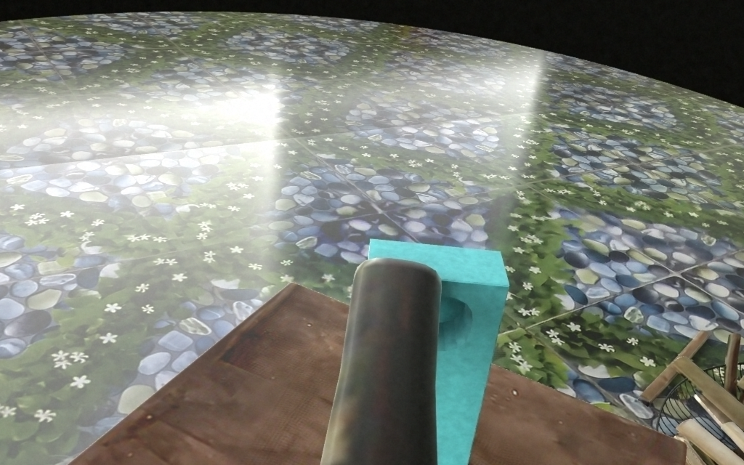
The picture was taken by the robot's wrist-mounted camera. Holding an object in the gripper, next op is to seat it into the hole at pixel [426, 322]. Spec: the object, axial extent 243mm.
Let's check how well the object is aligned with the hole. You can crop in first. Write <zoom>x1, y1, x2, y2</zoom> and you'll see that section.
<zoom>100, 5, 560, 465</zoom>
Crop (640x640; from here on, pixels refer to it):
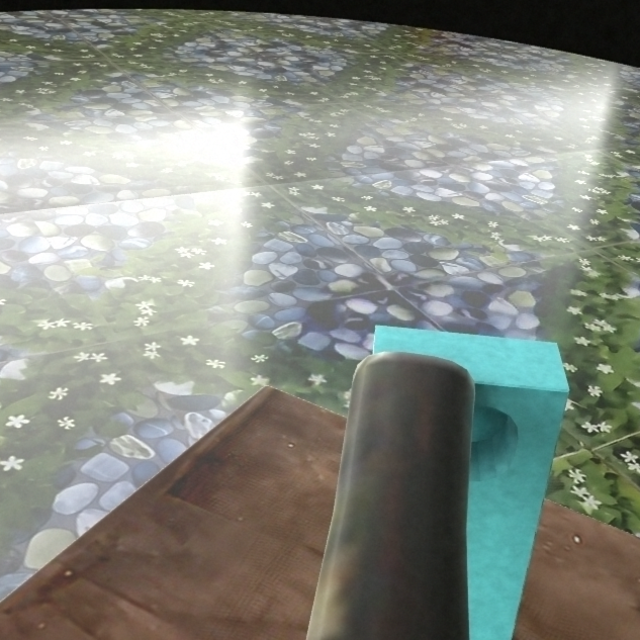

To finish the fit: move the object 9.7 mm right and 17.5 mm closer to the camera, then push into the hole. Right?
No. That move goes the wrong way. Tilt the object's rear end 2.7° right and 3.3° farther from the camera, pivoting on its leading end. Shift the object 9.7 mm right and 17.5 mm farther from the camera. Then slide it straight in.
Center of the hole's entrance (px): [454, 442]
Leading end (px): [412, 390]
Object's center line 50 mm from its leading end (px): [399, 523]
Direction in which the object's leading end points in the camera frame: [0.08, -0.43, 0.90]
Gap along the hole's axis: 2.8 mm
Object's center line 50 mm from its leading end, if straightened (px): [412, 535]
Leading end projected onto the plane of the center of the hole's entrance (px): [412, 383]
